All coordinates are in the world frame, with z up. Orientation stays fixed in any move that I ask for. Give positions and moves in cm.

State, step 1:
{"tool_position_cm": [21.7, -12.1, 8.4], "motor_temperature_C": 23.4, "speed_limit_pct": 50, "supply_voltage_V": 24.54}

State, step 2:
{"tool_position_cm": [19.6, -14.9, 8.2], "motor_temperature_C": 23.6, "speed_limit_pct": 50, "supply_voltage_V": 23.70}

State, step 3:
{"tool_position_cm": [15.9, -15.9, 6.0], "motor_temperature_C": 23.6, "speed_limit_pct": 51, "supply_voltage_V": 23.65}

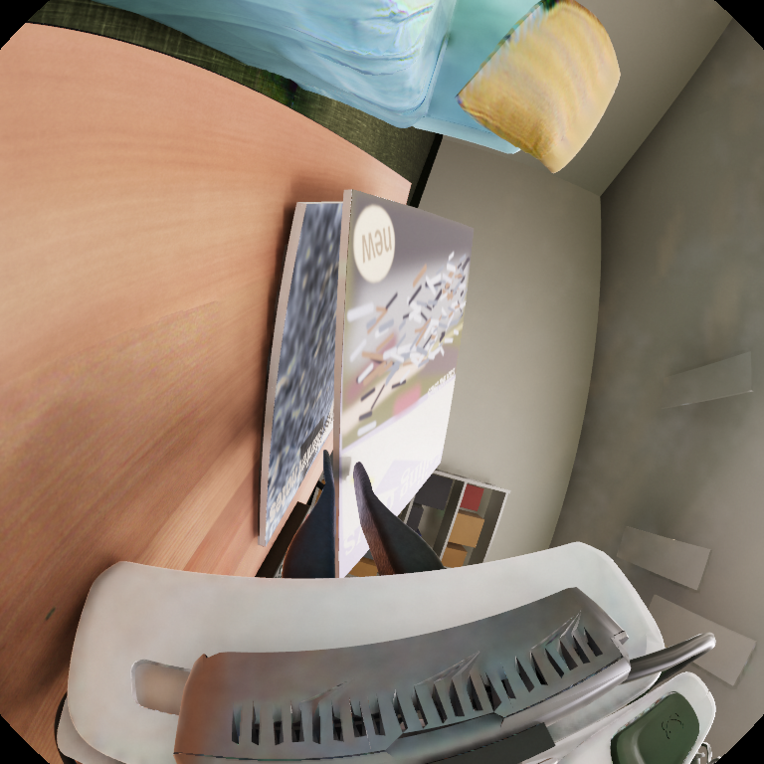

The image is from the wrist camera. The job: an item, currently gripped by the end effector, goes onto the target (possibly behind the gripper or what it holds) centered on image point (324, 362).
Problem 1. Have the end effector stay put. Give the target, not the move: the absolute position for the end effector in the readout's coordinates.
[15.9, -15.9, 6.0]
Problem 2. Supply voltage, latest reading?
23.65 V
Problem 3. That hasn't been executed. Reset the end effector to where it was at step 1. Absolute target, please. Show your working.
Now at [15.9, -15.9, 6.0]
Move by [5.8, 3.8, 2.4]
x: 15.9 + 5.8 = 21.7
y: -15.9 + 3.8 = -12.1
z: 6.0 + 2.4 = 8.4
So: [21.7, -12.1, 8.4]
